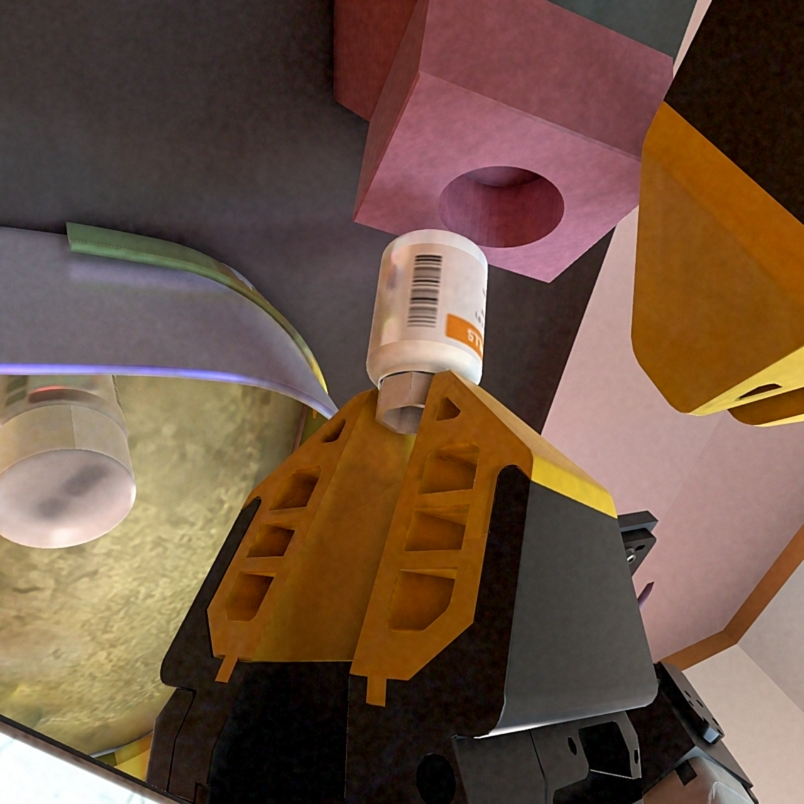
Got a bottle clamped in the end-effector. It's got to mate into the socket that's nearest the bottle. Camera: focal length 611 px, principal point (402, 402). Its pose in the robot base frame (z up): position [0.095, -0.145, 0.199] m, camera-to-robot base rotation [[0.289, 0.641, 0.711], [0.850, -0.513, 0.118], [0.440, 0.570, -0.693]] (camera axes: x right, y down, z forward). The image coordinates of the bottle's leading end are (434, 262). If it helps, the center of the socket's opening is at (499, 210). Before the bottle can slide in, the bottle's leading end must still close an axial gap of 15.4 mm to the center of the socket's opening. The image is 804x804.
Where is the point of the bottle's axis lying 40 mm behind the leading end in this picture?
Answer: (419, 412)
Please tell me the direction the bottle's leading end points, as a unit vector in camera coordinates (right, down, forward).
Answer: [0.11, -0.91, 0.41]
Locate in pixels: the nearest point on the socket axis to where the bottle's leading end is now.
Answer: (495, 263)
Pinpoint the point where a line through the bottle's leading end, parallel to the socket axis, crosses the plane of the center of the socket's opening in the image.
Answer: (441, 210)
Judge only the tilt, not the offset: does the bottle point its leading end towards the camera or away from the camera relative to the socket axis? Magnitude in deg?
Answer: Away, 3.8°
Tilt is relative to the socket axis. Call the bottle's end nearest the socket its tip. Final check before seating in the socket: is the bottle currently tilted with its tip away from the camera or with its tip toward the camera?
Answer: It is tilted with its tip 3.8° away from the camera.
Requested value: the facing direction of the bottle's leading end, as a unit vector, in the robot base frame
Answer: [-0.26, 0.60, -0.75]
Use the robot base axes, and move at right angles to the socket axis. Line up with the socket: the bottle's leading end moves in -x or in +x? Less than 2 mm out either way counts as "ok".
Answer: +x
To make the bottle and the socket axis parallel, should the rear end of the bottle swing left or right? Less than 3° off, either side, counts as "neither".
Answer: neither
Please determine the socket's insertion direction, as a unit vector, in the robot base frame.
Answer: [-0.31, 0.62, -0.72]
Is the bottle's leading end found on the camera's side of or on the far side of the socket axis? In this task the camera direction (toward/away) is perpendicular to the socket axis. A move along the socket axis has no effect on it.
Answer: Far side
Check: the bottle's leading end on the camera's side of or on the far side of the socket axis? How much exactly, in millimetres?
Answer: Far side, 1.5 mm
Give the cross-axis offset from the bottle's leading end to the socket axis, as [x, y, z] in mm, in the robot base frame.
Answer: [2.9, 11.4, 8.6]
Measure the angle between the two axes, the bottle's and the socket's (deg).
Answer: 3.9°
